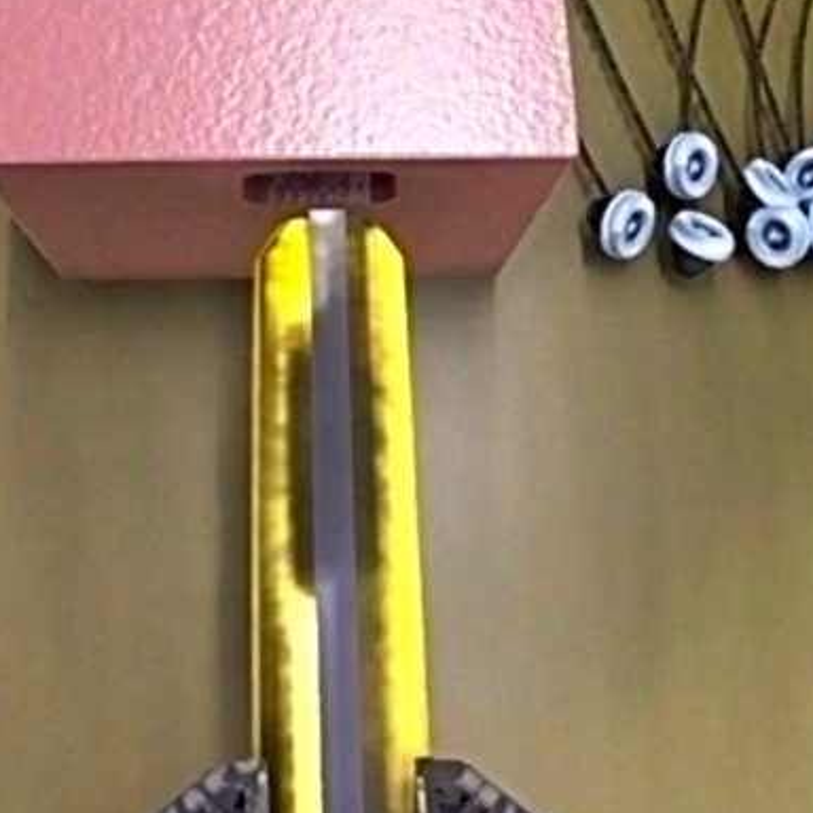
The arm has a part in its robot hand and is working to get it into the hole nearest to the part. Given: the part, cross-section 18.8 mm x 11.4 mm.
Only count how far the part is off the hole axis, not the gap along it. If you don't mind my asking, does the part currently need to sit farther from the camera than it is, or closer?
farther

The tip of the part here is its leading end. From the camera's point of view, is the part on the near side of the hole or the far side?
The near side.

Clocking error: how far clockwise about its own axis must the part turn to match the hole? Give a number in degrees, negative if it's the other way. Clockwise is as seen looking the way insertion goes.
2

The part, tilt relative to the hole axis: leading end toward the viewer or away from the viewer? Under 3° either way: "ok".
Away

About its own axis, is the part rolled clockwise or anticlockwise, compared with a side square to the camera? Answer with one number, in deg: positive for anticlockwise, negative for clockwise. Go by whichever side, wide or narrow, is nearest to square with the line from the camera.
1
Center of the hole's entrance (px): (320, 188)
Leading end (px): (328, 234)
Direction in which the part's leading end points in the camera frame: [-0.03, -0.85, 0.53]
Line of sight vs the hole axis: 72°
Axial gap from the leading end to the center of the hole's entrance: 8.0 mm
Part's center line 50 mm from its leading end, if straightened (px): (336, 622)
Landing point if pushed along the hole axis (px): (327, 176)
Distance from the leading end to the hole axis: 5.1 mm
